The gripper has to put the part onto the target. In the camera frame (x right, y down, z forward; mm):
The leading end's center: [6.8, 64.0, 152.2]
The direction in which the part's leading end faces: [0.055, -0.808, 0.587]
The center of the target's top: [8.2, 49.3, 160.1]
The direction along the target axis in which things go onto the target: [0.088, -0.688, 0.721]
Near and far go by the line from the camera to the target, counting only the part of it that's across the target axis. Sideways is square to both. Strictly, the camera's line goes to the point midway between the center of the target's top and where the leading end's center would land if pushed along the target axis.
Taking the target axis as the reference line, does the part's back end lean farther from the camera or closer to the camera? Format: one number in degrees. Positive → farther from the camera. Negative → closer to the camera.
10.3
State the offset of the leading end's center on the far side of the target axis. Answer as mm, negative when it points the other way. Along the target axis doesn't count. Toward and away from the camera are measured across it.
5
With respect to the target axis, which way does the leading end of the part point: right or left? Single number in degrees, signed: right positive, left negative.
-1.8
